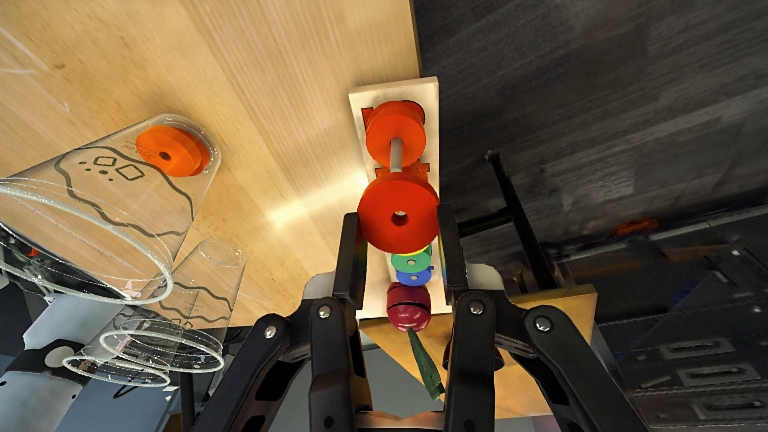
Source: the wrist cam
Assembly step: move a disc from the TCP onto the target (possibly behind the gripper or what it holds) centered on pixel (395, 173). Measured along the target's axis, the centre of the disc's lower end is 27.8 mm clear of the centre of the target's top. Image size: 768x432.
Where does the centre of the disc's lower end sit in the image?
(399, 209)
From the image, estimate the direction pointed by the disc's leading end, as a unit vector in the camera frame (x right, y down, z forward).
[0.09, -0.49, 0.87]
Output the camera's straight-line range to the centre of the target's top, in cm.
15.0 cm
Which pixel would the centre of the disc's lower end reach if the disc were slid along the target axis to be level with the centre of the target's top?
(399, 173)
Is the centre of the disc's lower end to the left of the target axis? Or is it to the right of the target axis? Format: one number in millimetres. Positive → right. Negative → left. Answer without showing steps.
+2.1
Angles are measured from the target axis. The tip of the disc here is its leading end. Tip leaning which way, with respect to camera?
Away from the camera.
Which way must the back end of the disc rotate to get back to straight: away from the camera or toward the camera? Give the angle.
Away from the camera, 15.2°
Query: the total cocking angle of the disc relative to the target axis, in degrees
15.4
